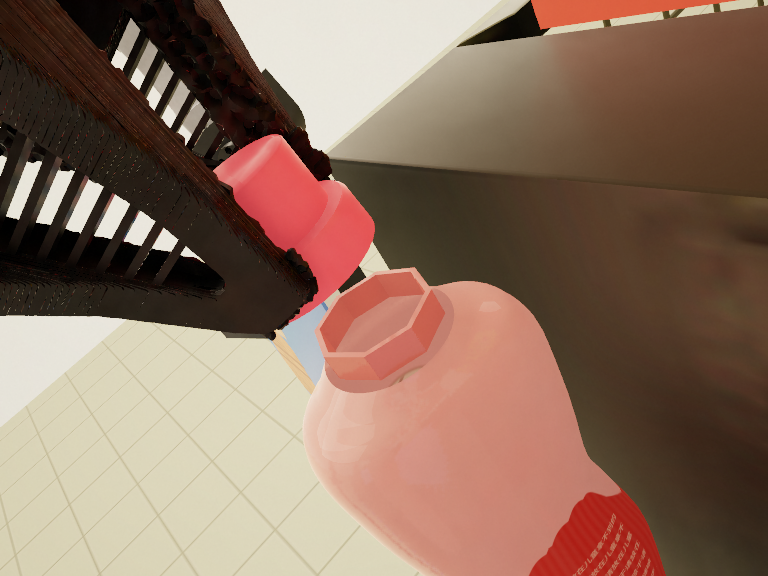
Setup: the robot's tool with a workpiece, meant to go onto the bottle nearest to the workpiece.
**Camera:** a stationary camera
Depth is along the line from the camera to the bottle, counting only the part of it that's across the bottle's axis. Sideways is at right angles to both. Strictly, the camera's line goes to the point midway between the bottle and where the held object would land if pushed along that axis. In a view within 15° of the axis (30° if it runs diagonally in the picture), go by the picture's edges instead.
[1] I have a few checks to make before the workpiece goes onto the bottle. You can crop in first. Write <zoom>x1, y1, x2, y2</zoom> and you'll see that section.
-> <zoom>220, 140, 560, 480</zoom>
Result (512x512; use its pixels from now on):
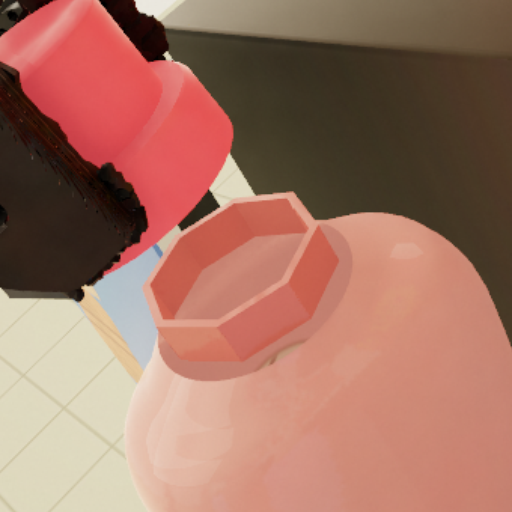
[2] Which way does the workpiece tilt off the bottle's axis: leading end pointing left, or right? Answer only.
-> Right
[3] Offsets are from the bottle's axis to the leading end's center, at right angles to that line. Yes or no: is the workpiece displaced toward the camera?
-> No
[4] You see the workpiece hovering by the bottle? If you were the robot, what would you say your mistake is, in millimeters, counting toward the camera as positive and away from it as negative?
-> -3.6 mm
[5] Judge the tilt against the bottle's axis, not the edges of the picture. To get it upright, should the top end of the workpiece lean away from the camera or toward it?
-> toward
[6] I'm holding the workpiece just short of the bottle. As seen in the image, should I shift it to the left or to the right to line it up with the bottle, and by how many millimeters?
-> To the right, 6.6 mm
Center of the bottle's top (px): (227, 256)
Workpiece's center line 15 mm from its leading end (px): (65, 119)
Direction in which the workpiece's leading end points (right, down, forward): [0.55, 0.68, 0.48]
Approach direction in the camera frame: [0.46, 0.72, 0.53]
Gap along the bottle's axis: 16.3 mm
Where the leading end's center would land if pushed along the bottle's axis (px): (185, 269)
